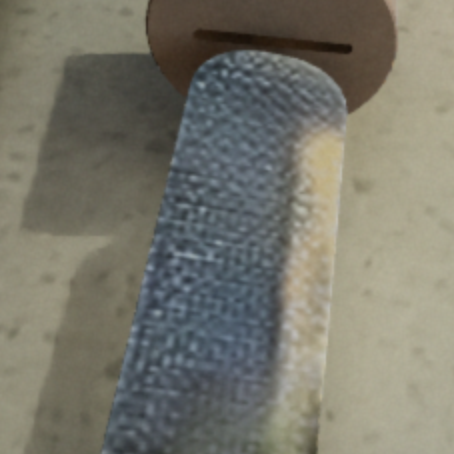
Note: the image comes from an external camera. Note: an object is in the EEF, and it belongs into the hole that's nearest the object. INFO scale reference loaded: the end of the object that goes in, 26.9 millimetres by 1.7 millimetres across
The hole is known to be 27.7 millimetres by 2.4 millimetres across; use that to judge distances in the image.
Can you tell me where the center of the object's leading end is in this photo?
[273, 54]

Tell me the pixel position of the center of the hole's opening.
[273, 42]

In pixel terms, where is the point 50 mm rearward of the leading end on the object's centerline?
[245, 292]

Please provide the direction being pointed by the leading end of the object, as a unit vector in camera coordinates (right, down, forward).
[-0.01, -0.78, 0.62]

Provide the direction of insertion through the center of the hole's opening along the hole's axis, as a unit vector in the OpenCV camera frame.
[-0.04, -0.76, 0.65]

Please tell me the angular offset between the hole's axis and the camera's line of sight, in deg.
39 degrees

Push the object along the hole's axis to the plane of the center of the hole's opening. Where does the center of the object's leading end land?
[274, 42]

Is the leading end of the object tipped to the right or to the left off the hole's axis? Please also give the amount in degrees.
right, 1 degree

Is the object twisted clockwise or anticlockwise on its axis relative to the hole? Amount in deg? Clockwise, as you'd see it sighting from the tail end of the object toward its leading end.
clockwise, 5 degrees

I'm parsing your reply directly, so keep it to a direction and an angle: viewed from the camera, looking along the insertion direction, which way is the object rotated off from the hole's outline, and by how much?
clockwise 5°

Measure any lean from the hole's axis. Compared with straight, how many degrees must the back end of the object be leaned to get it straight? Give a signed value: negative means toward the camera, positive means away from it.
-3°

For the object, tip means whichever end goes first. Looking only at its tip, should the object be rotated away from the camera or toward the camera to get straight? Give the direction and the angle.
Away from the camera, 3°

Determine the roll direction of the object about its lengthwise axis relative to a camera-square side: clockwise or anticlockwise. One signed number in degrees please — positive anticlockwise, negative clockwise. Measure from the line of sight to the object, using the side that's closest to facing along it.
-3

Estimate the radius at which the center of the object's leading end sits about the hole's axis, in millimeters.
0.3 mm
